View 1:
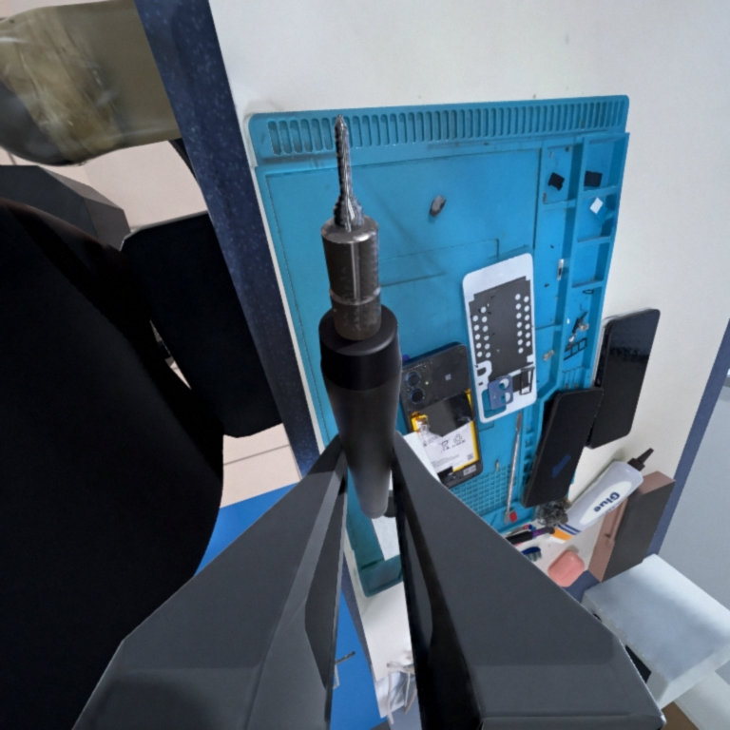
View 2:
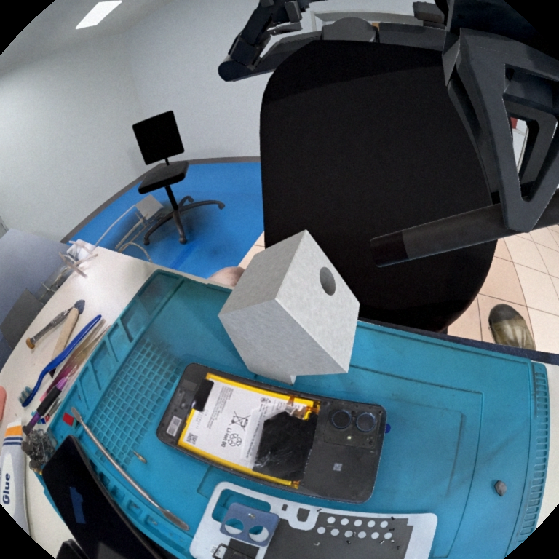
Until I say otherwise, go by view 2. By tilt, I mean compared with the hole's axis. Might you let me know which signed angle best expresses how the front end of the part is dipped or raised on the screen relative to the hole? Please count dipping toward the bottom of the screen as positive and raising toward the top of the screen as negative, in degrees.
-4°
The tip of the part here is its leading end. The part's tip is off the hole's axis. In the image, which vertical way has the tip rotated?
Up
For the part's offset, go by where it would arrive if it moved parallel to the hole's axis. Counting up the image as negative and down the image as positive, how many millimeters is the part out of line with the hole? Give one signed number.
-6.8 mm
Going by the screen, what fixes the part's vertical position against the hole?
Bring it lower
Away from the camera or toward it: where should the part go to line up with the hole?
Toward it
